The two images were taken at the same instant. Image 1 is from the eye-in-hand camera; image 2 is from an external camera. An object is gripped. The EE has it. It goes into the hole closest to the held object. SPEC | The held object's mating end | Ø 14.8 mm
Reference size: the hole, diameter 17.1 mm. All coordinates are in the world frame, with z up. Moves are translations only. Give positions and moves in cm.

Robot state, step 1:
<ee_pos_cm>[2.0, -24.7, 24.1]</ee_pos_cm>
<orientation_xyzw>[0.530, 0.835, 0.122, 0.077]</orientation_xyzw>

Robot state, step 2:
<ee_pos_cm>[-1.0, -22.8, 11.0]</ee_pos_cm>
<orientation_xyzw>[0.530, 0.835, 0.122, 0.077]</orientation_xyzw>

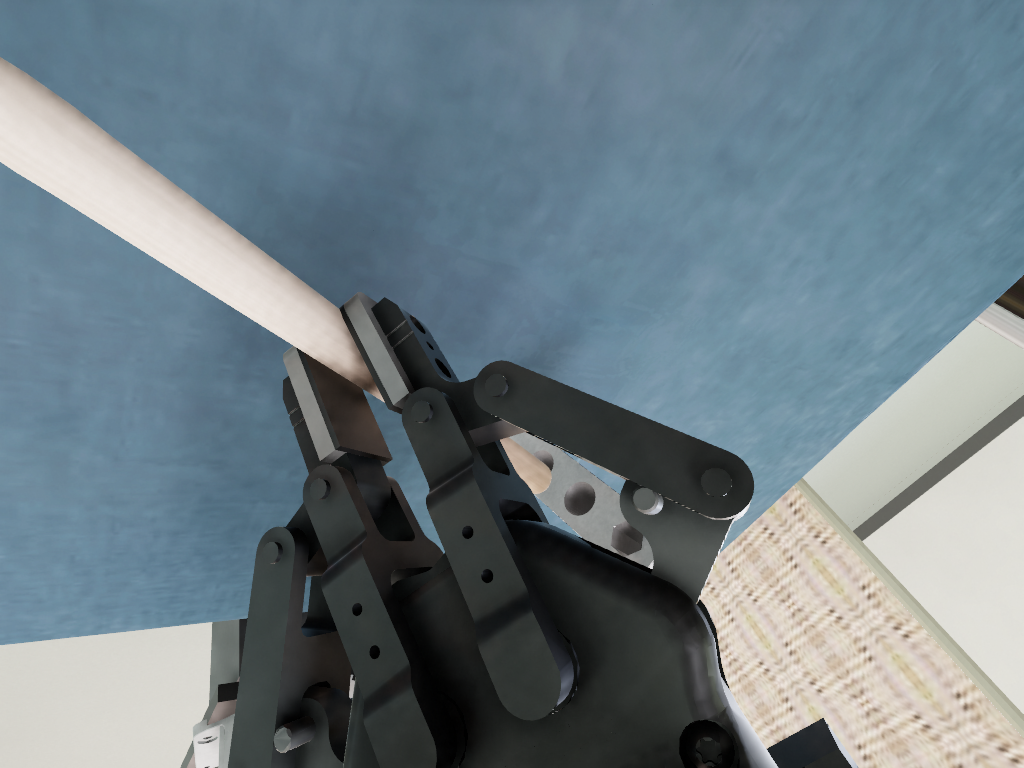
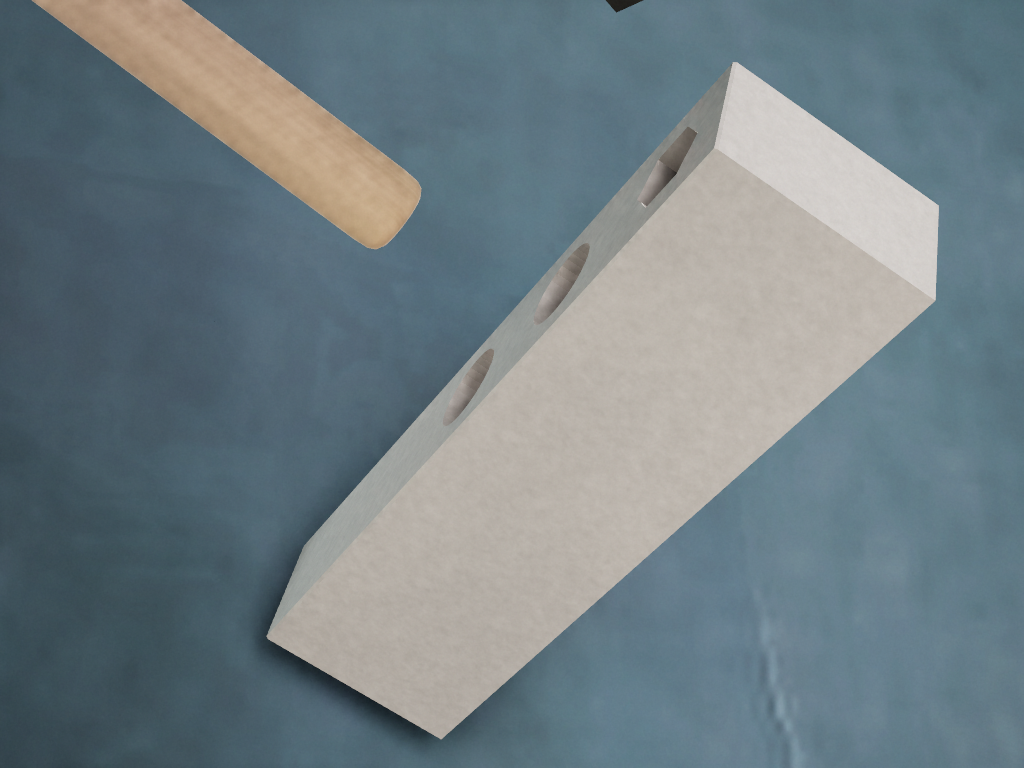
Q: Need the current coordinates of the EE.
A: [-1.0, -22.8, 11.0]

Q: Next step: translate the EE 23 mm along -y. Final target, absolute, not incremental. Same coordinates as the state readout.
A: [-1.0, -25.1, 11.0]

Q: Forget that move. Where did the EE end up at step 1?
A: [2.0, -24.7, 24.1]
